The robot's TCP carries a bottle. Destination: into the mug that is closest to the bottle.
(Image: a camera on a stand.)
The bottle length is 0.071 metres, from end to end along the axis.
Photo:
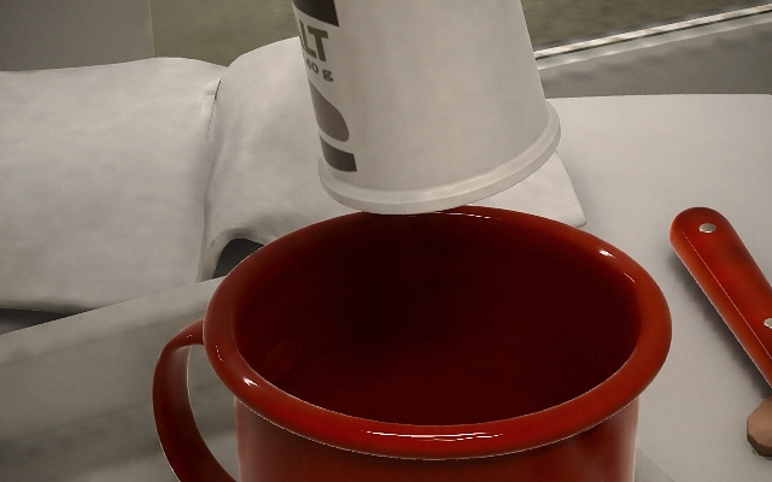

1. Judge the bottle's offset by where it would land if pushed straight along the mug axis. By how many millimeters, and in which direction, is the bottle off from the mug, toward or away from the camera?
5.3 mm toward the camera
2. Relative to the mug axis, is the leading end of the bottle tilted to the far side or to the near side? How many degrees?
0°
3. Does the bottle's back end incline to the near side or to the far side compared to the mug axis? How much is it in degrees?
0°
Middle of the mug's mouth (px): [438, 310]
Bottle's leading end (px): [440, 153]
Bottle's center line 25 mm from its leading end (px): [412, 32]
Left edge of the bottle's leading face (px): [320, 176]
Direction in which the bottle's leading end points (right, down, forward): [0.21, 0.86, 0.47]
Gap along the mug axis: 36.8 mm
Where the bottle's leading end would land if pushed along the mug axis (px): [444, 324]
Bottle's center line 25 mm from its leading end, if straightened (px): [437, 29]
